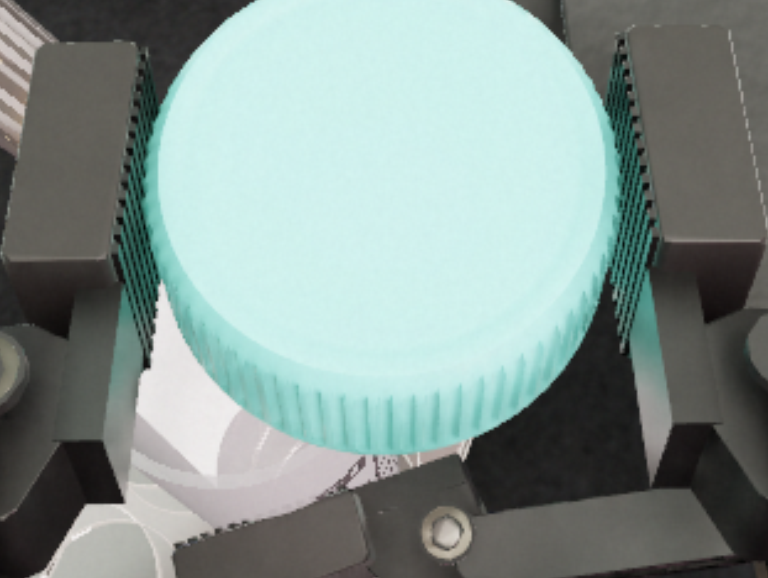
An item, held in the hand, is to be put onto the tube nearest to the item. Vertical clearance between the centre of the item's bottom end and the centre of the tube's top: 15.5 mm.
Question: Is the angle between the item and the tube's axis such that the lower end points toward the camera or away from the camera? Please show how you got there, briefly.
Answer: If it were straight, the item would be seen about 19° from end-on
It's seen about 22° from end-on
Its top leans 22 - 19 = 3° away from the camera, so its lower end points toward the camera
Answer: Toward
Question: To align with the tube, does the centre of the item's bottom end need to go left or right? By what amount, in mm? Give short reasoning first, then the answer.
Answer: Lower end at (383, 232), tube at (225, 322)
Gap along the axis ≈ 15.5 mm
Pushed straight on, it lands at (387, 289)
Its miss has a component of 164.8 px right
Scale that way ≈ 11.5 px/mm
Offset = 164.8 / 11.5 = 14.3 mm
Answer: Left, 14.3 mm
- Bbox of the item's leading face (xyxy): [162, 43, 604, 454]
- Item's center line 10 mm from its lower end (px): (382, 179)
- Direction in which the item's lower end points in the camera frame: [0.01, 0.49, 0.87]
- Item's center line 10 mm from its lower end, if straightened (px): (380, 187)
